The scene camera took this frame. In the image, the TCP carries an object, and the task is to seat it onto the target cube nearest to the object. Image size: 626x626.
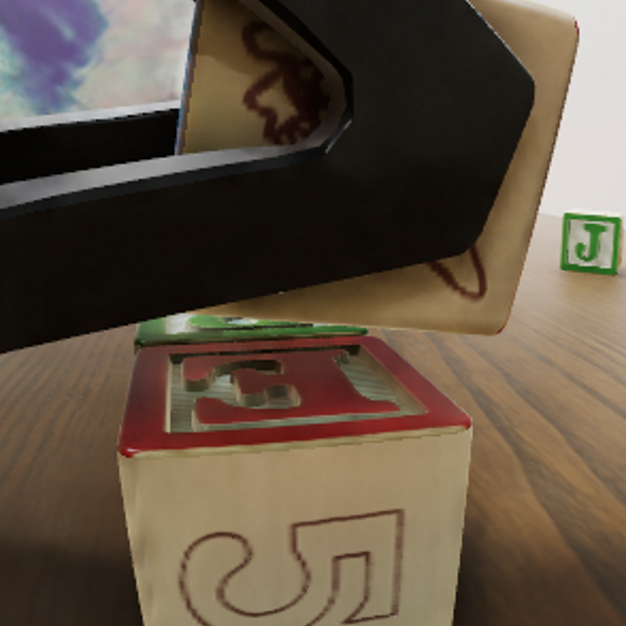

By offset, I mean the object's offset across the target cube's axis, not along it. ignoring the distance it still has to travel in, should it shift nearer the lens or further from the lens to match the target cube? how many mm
nearer the lens, 5.1 mm

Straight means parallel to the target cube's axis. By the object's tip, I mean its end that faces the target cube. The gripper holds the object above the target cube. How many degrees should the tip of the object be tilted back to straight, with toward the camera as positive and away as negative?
+10°

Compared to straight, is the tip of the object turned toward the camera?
No

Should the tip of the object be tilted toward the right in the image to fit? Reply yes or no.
yes

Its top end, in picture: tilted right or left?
right

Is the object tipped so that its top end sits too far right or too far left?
right

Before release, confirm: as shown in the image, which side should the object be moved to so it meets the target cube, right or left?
Left
